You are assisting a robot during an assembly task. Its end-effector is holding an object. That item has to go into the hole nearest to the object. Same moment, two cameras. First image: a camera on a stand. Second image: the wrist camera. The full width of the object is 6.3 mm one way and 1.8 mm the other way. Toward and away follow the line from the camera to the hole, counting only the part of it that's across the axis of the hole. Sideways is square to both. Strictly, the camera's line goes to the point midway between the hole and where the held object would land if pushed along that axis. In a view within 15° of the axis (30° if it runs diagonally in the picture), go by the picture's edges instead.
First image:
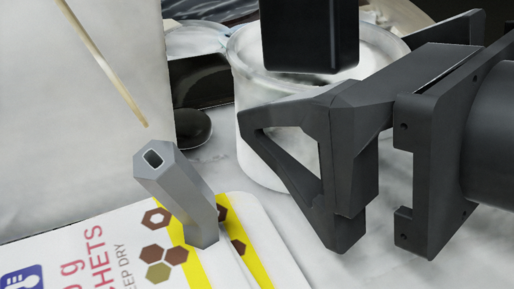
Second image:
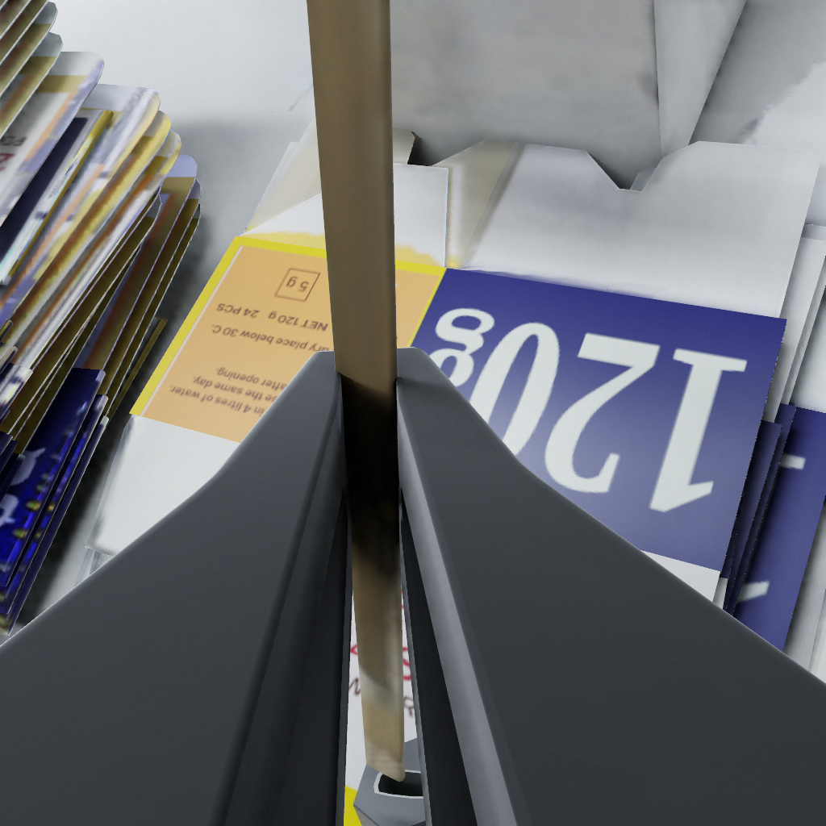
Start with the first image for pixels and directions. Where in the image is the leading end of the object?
(145, 123)
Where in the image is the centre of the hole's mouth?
(153, 158)
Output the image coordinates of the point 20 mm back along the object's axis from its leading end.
(110, 72)
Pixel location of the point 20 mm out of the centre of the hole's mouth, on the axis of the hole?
(121, 124)
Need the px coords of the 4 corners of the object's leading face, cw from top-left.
(142, 120), (146, 117), (149, 126), (144, 128)
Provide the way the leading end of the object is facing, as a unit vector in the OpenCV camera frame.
[0.37, 0.71, 0.60]
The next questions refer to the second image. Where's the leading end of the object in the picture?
(385, 768)
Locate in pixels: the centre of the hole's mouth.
(404, 783)
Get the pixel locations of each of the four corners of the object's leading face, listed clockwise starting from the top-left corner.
(370, 753), (407, 773), (401, 783), (364, 763)
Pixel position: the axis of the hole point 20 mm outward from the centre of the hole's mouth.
(374, 702)
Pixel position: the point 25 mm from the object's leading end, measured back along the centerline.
(380, 673)
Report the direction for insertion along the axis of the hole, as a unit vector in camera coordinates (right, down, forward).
[0.22, 0.82, 0.52]
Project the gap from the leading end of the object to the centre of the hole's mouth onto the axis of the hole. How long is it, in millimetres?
12.7 mm
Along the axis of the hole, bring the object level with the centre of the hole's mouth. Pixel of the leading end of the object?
(404, 818)
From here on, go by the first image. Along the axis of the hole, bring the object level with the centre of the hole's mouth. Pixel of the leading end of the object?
(163, 144)
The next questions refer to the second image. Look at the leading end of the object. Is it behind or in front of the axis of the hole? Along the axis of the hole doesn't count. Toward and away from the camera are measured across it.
in front
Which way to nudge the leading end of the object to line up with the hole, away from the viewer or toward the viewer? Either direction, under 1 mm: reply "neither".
away
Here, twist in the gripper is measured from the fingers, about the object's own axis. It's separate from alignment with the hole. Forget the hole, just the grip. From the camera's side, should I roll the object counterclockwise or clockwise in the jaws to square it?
counterclockwise
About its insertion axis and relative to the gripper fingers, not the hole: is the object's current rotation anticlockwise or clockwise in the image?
clockwise
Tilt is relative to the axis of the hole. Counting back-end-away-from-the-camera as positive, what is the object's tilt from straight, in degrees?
-12 degrees
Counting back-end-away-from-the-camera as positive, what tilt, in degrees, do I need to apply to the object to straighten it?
12 degrees
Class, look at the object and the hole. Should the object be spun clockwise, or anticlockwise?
anticlockwise
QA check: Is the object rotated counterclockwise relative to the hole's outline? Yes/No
No
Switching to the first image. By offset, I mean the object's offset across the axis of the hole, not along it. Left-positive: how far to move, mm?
5.8 mm
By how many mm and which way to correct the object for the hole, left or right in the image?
5.8 mm left
